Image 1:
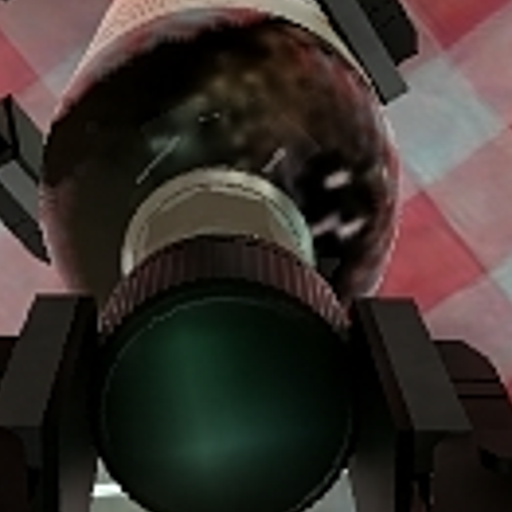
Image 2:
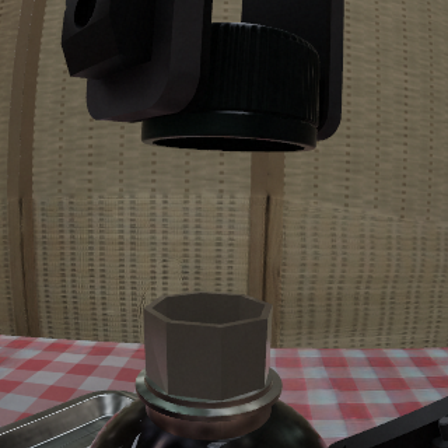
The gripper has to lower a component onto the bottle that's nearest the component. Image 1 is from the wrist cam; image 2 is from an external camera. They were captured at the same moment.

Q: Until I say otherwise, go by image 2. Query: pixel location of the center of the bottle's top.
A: (209, 306)
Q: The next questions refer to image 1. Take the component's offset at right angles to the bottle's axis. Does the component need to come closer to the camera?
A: No.
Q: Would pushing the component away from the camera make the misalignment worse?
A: No
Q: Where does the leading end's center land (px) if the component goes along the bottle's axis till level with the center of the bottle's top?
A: (221, 269)
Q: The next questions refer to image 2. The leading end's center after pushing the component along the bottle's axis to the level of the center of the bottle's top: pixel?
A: (223, 311)
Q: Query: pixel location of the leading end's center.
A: (228, 145)
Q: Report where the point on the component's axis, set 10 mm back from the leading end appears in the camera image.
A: (231, 88)
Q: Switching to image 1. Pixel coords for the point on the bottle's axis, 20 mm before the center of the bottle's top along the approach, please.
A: (218, 355)
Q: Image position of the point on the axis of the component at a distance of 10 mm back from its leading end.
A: (223, 386)
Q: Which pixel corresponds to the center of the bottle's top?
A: (218, 298)
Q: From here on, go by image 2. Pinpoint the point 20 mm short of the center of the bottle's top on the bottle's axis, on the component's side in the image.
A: (211, 198)
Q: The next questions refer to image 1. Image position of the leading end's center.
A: (223, 352)
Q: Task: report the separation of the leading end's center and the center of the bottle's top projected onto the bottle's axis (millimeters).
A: 29.2
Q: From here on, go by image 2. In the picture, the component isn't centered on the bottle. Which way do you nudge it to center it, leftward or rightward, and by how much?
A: Leftward, 2.7 mm
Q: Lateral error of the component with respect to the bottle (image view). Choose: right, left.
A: Right
